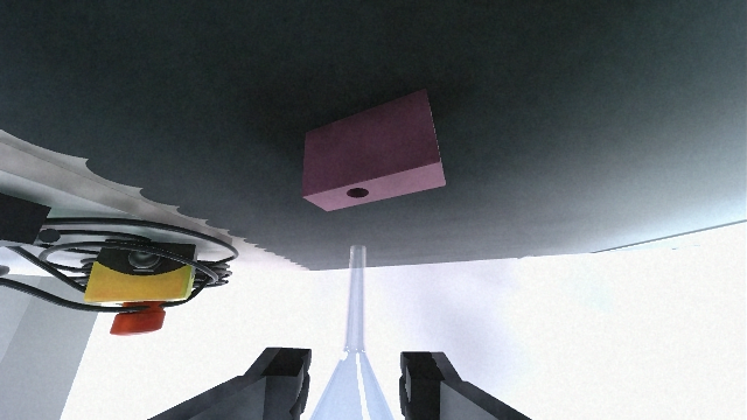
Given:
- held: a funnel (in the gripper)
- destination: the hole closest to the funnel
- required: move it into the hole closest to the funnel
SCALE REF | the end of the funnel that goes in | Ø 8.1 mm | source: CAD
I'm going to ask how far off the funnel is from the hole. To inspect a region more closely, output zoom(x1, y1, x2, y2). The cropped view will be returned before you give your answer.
zoom(240, 150, 450, 360)
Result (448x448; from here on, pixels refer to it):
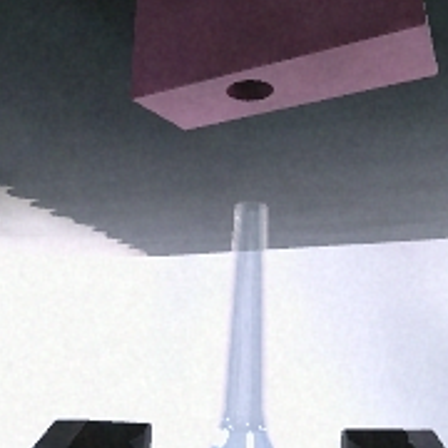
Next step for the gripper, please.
Swing the funnel's back end 4 degrees right and 10 degrees away from the camera, pivoting on its leading end. Move the funnel 1.6 mm away from the camera. Then push it straight in.
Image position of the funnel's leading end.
[251, 206]
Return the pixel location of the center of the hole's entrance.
[250, 91]
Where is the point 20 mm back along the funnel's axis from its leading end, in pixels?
[247, 314]
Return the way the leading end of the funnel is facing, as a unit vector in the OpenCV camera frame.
[0.00, -0.85, 0.53]
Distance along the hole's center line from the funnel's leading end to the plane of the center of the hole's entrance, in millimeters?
25.7 mm
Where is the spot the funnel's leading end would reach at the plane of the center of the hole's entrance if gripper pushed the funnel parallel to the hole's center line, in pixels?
[247, 87]
